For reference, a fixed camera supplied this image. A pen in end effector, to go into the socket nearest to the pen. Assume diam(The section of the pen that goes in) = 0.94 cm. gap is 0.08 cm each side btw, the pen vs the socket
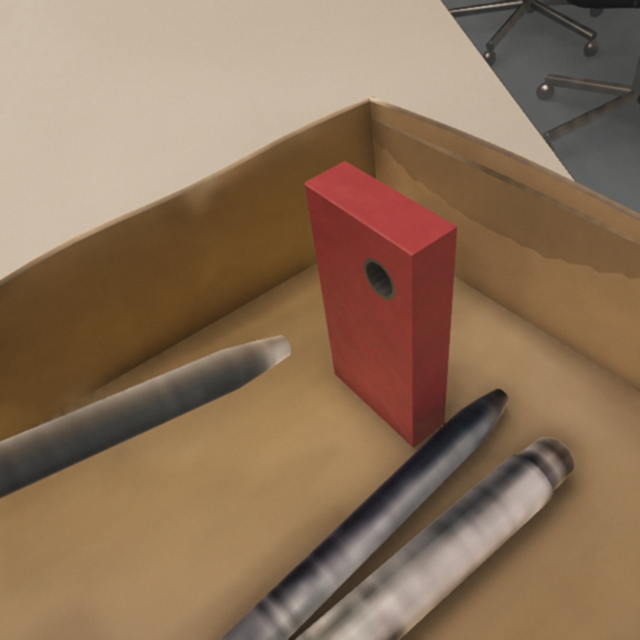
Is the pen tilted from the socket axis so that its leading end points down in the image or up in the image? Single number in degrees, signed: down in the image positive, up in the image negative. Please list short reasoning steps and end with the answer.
Leading end at (284, 345)
50 mm back along its center line: (100, 425)
If it were straight, that would be at (114, 455)
The difference has a component of 31.8 px up in the image
At about 4.34 px/mm, that's 31.8 / 4.34 = 7.3 mm
Its rear end leans asin(7.3 / 50) = 8° that way, so its leading end points down in the image
Answer: 8
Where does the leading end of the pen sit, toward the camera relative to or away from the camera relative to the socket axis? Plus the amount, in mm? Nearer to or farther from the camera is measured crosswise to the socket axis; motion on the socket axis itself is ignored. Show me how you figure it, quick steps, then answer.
Leading end at (284, 345), socket at (379, 279)
Gap along the axis ≈ 33.3 mm
Pushed straight in, it lands at (378, 284)
Its miss has a component of 3.1 px away from the camera
Scale that way ≈ 1.63 px/mm
Offset = 3.1 / 1.63 = 1.9 mm
Answer: away, 1.9 mm
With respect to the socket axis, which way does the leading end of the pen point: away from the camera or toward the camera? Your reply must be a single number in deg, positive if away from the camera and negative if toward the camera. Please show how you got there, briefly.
If it were straight, the pen would be seen about 74° from end-on
It's seen about 64° from end-on
Its rear end leans 74 - 64 = 10° toward the camera, so its leading end points away from the camera
Answer: 10
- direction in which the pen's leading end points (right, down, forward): [0.80, -0.34, 0.50]
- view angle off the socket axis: 63°
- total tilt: 13°
